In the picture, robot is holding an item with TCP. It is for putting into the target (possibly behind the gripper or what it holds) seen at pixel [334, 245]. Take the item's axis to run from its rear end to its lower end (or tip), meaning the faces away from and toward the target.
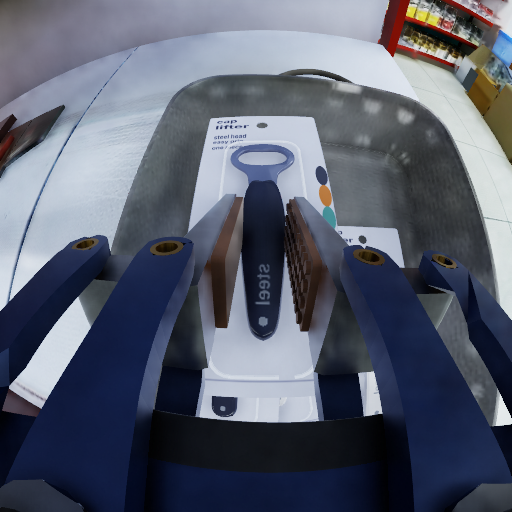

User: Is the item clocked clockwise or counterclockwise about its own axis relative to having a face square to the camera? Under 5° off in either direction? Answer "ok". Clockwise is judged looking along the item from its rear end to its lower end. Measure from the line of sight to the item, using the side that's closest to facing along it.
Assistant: ok
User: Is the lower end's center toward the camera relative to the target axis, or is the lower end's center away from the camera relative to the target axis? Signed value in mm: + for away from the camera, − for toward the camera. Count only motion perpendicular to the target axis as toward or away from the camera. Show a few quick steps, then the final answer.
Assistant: Lower end at (262, 213), target at (334, 245)
Gap along the axis ≈ 7.6 mm
Pushed straight in, it lands at (263, 221)
Its miss has a component of 3.1 px away from the camera
Scale that way ≈ 1.82 px/mm
Offset = 3.1 / 1.82 = 1.7 mm
Answer: 1.7
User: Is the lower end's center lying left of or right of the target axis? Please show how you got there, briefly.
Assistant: Lower end at (262, 213), target at (334, 245)
Gap along the axis ≈ 7.6 mm
Pushed straight in, it lands at (263, 221)
Its miss has a component of 75.8 px left
Scale that way ≈ 2.03 px/mm
Offset = 75.8 / 2.03 = 37.3 mm
Answer: left
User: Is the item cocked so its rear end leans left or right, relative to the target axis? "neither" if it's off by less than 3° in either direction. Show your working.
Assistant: Lower end at (262, 213)
10 mm back along its center line: (262, 201)
If it were straight, that would be at (262, 202)
The difference has a component of 0.5 px left
At about 2.25 px/mm, that's 0.5 / 2.25 = 0.2 mm
Its rear end leans asin(0.2 / 10) = 1° that way, so its lower end points right
Answer: neither
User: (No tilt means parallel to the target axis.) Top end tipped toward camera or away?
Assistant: away
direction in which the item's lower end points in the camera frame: [0.03, 0.41, 0.91]
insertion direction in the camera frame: [0.04, 0.34, 0.94]
